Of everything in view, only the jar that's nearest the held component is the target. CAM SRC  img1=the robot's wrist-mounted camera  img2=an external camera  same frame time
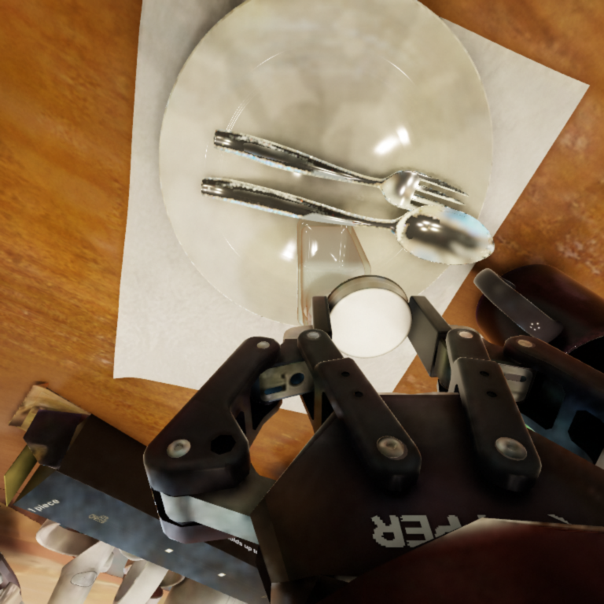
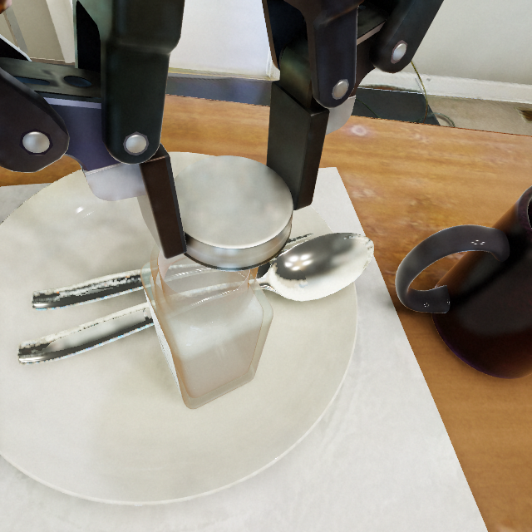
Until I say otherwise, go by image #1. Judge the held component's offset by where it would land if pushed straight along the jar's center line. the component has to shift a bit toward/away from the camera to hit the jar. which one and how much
away, 3 mm

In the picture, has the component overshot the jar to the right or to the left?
It has overshot to the right.

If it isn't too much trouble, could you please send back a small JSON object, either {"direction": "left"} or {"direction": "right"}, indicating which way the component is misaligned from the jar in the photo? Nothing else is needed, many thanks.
{"direction": "right"}
